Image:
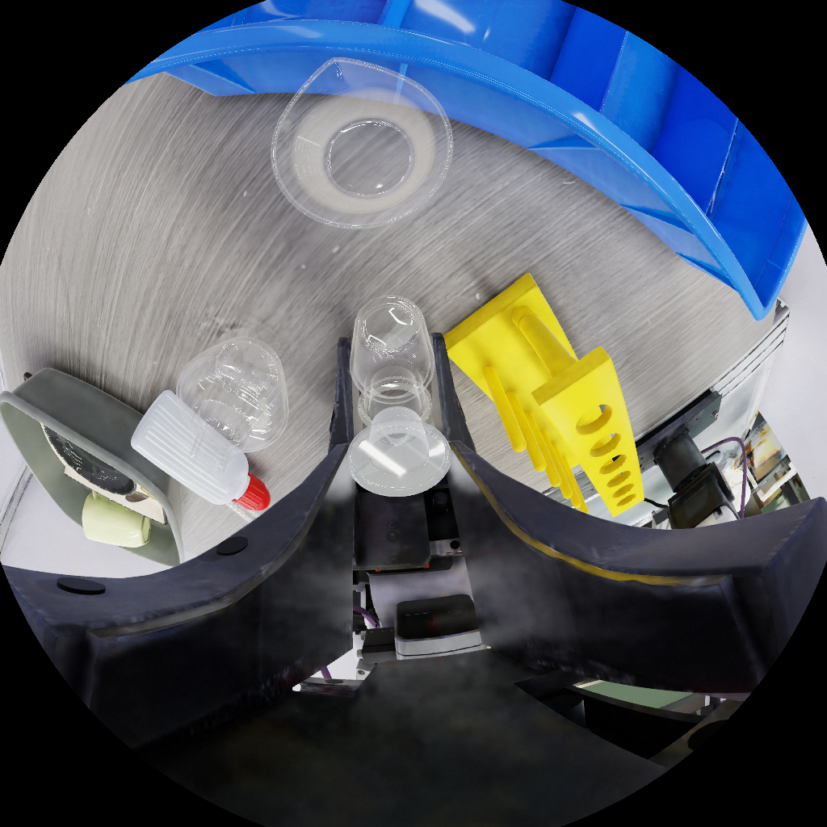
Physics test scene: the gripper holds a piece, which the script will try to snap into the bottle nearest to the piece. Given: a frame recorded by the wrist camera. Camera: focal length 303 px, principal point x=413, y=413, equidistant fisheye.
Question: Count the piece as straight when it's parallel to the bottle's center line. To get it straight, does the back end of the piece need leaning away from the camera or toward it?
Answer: Away from the camera
